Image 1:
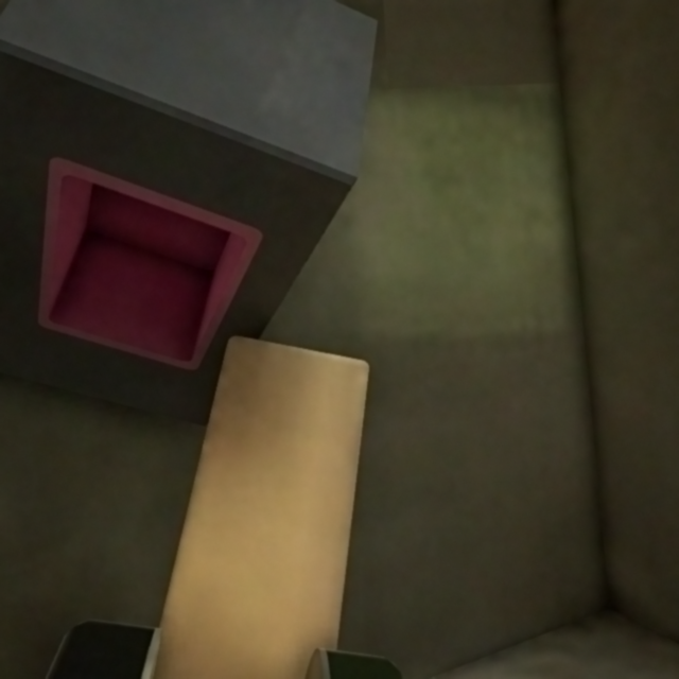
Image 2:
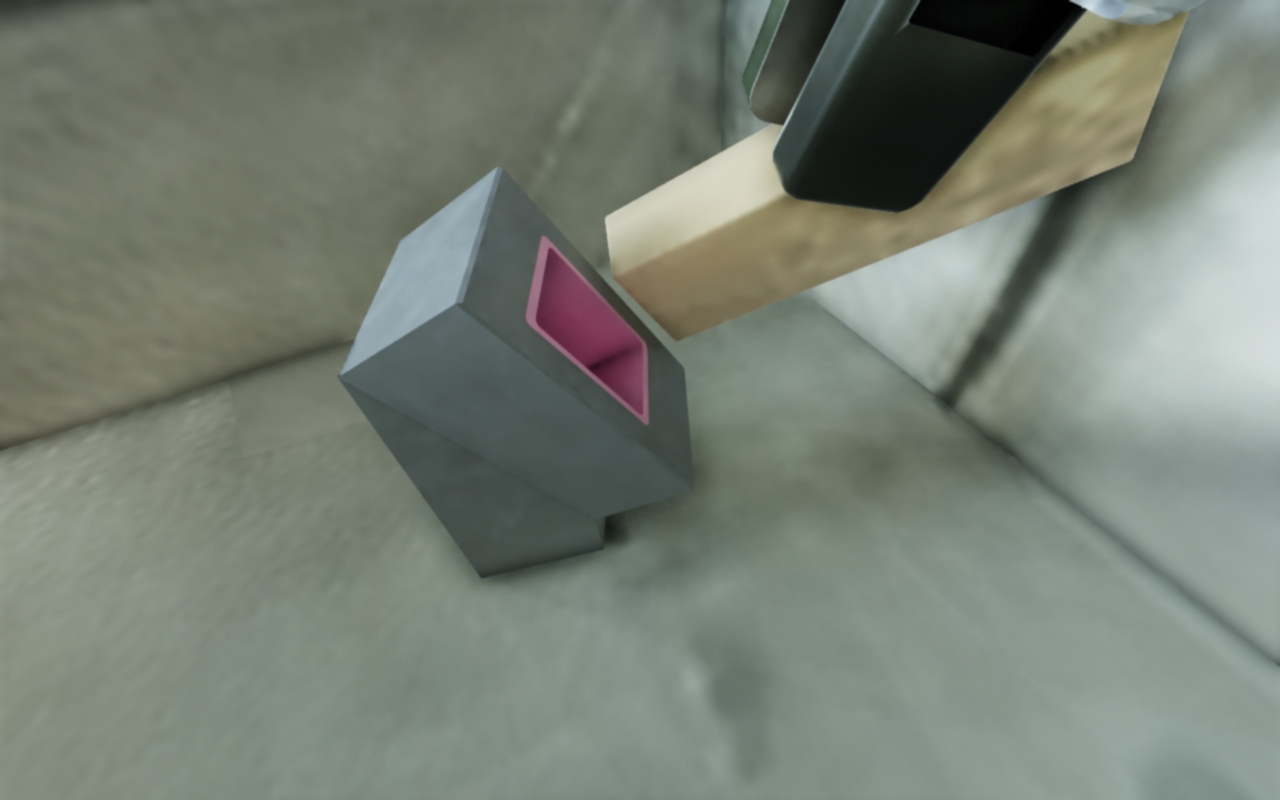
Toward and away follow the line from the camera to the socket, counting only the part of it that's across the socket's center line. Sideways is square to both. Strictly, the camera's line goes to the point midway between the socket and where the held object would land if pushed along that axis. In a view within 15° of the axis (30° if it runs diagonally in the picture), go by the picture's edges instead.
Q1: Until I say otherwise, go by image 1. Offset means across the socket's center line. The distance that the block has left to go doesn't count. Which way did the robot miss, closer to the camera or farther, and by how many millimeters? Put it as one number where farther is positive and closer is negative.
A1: +11.9 mm
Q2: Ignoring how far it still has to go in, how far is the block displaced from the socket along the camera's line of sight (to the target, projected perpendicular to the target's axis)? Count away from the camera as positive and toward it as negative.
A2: +11.9 mm
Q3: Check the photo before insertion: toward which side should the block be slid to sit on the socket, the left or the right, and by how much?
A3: The left, 18.8 mm
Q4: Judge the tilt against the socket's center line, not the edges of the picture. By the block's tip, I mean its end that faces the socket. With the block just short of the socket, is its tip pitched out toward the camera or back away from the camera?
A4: Out toward the camera
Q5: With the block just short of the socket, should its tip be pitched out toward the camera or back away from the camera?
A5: Back away from the camera
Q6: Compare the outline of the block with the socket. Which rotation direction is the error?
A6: Counterclockwise
